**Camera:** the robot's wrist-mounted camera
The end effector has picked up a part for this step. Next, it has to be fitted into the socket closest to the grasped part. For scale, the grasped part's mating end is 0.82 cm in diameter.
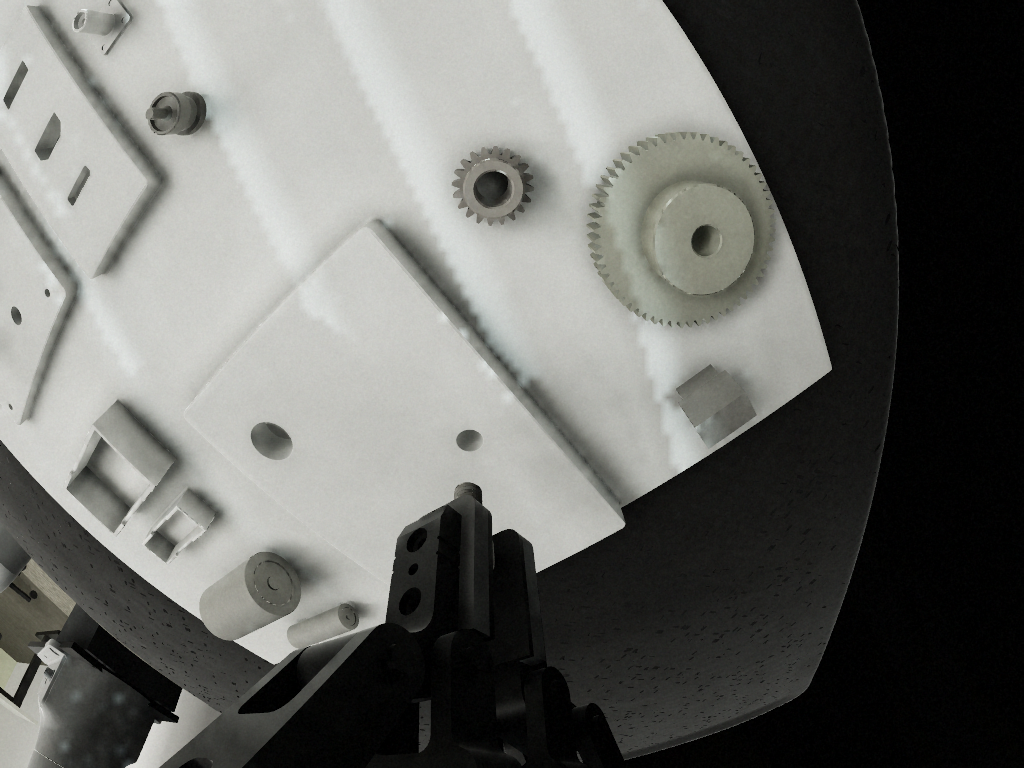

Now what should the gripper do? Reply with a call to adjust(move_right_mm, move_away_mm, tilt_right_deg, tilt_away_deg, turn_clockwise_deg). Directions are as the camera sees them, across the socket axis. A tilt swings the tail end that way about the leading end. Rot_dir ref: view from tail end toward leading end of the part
adjust(0.2, 0.0, -1, -2, 0)
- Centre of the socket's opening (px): [469, 440]
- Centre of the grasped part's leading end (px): [468, 491]
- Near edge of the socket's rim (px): [470, 430]
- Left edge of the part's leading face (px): [454, 491]
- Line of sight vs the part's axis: 44 deg
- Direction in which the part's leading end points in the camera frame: [-0.08, -0.51, 0.86]
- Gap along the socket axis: 2.5 cm
